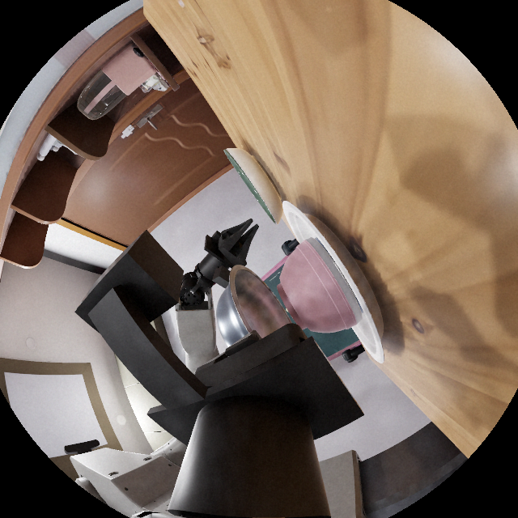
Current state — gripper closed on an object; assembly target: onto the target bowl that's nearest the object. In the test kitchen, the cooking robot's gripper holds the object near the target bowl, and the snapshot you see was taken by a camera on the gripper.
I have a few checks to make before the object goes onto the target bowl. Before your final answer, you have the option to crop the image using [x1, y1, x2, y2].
[180, 210, 350, 380]
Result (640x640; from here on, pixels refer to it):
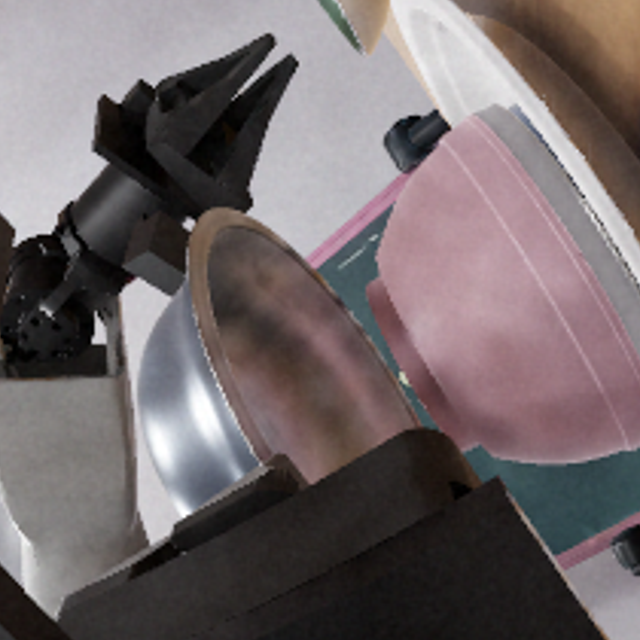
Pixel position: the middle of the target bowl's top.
(416, 368)
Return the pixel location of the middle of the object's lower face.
(345, 397)
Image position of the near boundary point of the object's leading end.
(256, 444)
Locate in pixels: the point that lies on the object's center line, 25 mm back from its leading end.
(286, 431)
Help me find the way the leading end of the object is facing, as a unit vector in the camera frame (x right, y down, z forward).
[0.80, -0.56, -0.21]
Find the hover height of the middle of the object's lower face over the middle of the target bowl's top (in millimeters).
25.0 mm
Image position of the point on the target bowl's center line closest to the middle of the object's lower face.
(354, 404)
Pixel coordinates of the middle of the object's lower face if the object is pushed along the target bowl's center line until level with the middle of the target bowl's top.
(409, 360)
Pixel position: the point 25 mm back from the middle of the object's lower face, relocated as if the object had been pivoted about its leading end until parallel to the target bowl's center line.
(284, 431)
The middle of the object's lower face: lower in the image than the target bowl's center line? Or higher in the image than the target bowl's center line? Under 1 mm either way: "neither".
higher
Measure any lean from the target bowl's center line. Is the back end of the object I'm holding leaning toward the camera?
No.
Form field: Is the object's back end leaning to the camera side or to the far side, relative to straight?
The back end leans 5° to the far side.
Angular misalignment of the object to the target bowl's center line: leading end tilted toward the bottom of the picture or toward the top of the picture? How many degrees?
up, 1°
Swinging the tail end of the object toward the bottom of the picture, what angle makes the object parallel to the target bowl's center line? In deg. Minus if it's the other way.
-1
